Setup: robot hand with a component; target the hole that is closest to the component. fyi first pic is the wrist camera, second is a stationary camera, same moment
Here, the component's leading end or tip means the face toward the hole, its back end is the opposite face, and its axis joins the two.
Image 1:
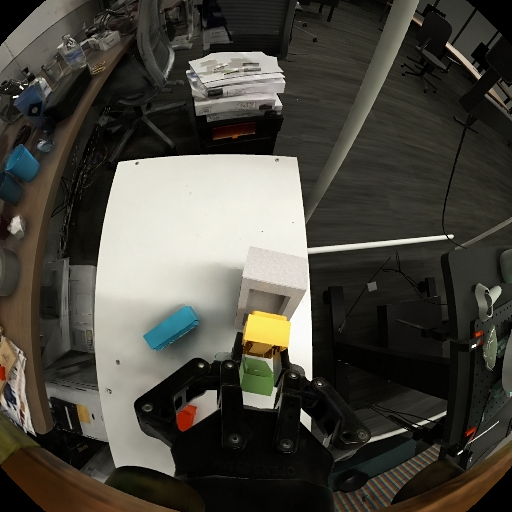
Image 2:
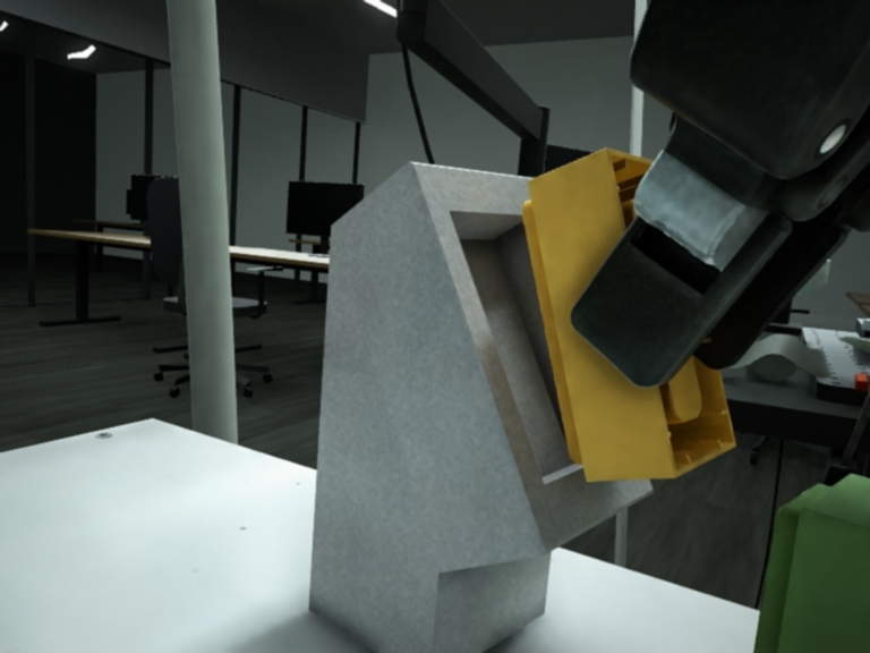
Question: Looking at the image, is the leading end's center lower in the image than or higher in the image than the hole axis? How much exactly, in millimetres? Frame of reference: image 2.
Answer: 2.2 mm lower

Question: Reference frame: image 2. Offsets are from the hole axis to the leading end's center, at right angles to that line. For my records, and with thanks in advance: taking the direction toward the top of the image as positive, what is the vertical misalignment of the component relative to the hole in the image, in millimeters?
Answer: -2.2 mm

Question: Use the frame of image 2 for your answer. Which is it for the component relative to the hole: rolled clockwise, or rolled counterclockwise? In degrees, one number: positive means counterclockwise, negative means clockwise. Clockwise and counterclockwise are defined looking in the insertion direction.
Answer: -1.2

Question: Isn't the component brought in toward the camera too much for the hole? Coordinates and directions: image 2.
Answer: No

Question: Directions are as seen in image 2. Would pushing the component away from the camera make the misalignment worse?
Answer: Yes

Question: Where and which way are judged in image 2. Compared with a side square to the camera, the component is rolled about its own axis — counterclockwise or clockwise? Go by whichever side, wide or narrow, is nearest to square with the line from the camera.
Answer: clockwise

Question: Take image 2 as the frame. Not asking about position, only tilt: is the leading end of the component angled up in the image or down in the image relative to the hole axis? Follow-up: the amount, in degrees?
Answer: 9.8° up

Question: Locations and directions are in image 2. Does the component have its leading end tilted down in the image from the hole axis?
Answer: no

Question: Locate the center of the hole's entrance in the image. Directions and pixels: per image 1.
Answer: [263, 313]

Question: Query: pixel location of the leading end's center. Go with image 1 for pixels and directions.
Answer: [263, 324]

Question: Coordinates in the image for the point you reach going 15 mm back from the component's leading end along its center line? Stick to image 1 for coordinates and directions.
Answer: [261, 340]

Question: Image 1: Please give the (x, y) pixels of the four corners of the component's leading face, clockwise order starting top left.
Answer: [252, 309], [287, 316], [272, 334], [245, 329]

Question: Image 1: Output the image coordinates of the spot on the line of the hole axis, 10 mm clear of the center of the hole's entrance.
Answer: [261, 323]

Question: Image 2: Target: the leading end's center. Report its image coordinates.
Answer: [576, 328]

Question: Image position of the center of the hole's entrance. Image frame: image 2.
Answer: [537, 335]

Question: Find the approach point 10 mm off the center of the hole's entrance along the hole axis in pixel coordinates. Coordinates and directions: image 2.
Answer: [570, 320]

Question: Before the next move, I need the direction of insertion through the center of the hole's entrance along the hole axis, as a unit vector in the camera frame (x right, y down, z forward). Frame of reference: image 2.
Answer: [-0.66, 0.35, 0.67]

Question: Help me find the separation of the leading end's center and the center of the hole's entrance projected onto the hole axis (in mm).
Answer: 9.6

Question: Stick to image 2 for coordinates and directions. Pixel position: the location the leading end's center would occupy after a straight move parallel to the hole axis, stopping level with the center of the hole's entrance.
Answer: [544, 342]

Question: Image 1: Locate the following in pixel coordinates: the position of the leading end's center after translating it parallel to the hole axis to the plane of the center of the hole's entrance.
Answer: [265, 314]
